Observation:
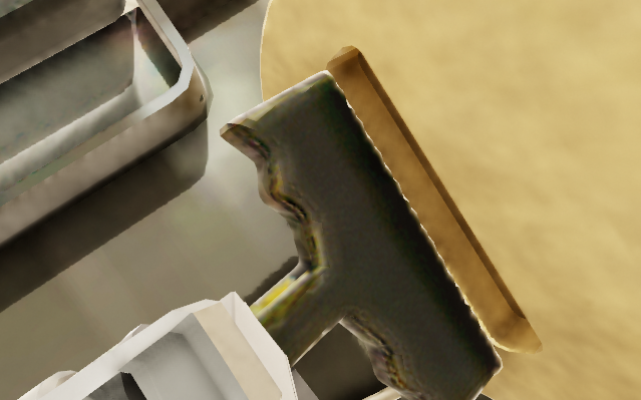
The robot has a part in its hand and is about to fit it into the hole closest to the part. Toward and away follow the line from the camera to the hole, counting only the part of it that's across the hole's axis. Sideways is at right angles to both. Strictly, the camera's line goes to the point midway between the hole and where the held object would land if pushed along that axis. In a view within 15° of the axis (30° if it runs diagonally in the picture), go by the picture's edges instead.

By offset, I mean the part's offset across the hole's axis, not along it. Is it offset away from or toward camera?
Away
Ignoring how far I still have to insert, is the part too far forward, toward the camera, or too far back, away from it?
It's too far back.
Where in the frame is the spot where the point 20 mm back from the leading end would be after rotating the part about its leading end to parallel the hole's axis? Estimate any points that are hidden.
(352, 271)
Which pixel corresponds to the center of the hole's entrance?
(429, 206)
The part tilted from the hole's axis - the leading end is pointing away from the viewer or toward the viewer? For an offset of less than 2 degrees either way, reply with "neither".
Toward
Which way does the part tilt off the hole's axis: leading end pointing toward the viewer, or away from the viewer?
Toward
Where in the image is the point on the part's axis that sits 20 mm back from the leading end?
(351, 274)
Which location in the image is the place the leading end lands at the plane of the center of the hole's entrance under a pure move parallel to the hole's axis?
(424, 211)
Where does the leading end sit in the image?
(411, 222)
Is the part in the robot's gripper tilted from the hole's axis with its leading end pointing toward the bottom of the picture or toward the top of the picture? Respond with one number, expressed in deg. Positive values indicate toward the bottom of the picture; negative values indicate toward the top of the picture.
-1
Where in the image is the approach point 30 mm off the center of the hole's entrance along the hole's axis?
(340, 280)
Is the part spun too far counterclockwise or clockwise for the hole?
Clockwise
